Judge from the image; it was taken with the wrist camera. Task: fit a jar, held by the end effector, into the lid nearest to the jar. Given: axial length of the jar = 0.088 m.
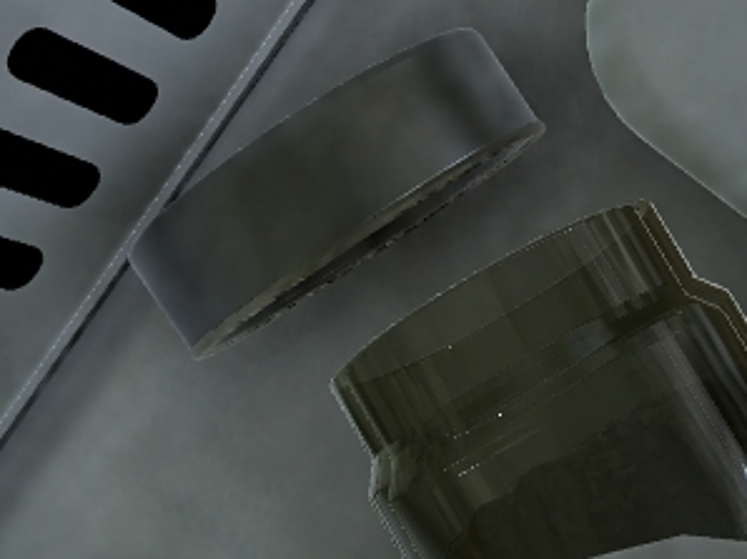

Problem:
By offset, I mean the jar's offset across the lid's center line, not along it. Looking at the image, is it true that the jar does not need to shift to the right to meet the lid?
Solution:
Yes

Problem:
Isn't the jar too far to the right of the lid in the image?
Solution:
Yes

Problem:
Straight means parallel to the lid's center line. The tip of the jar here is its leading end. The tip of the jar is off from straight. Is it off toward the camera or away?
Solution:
away

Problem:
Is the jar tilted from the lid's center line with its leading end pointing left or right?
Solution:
right

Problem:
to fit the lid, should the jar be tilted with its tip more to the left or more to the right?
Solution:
left

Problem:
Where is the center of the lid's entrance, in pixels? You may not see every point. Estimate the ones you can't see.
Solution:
(370,245)

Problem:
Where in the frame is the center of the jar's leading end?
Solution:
(490,295)

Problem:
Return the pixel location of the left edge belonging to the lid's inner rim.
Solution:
(212,352)

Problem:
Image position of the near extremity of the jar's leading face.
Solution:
(480,266)

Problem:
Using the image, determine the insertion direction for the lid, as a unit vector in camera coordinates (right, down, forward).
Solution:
[-0.56, -0.83, -0.05]

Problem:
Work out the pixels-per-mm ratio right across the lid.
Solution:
9.2

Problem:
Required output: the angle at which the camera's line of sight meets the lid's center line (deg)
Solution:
86.9°

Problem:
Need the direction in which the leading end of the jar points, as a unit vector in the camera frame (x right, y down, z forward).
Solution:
[-0.50, -0.86, 0.11]

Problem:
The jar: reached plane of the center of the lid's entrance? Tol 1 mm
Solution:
no

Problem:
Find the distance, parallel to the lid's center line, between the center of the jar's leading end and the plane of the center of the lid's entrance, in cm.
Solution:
1.19 cm

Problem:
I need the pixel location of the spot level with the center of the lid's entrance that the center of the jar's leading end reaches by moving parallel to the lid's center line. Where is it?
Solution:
(429,205)

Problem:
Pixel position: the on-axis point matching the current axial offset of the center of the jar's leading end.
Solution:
(431,335)
